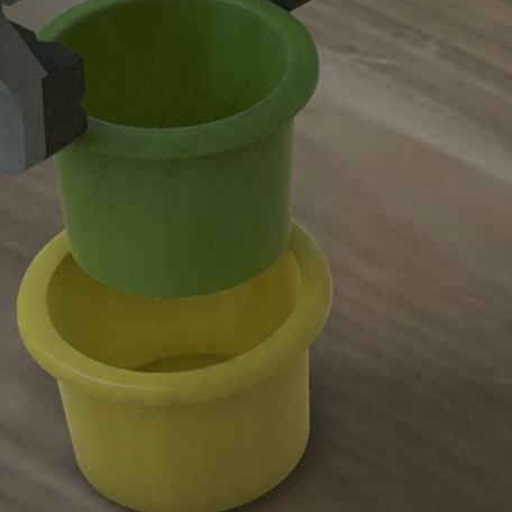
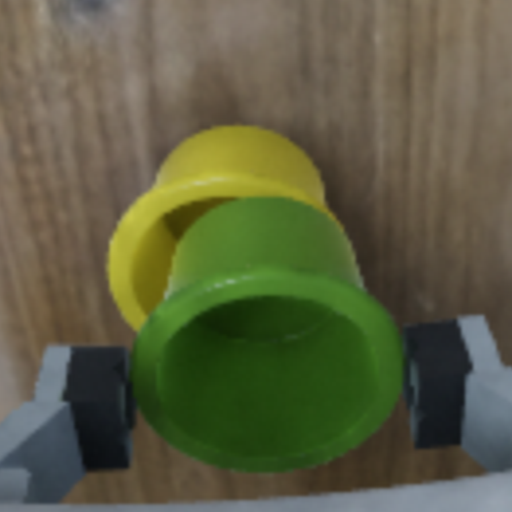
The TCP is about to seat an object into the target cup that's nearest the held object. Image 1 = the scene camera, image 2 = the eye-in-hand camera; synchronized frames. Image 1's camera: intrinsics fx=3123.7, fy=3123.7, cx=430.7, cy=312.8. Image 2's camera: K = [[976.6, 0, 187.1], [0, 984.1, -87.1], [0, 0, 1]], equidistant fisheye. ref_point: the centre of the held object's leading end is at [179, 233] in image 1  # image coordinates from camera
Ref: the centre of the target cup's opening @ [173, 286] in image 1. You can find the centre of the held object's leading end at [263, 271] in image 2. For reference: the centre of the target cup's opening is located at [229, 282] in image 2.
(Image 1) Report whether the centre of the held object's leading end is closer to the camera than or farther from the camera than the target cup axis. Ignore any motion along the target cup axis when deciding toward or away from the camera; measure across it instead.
farther
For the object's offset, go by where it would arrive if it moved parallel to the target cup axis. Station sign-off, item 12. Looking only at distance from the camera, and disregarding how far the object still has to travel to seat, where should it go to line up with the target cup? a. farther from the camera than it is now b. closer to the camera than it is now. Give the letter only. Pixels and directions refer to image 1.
b
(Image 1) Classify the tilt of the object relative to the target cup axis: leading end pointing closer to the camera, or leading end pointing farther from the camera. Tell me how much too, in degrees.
3° closer
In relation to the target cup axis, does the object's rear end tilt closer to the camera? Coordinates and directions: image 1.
no
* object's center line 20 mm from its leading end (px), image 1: [173, 139]
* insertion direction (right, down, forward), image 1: [0.04, 0.76, 0.65]
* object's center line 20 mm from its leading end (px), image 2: [266, 329]
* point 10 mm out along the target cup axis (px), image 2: [226, 309]
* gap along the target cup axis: 4.0 mm
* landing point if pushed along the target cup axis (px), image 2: [264, 261]
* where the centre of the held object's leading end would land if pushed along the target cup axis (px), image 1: [181, 250]
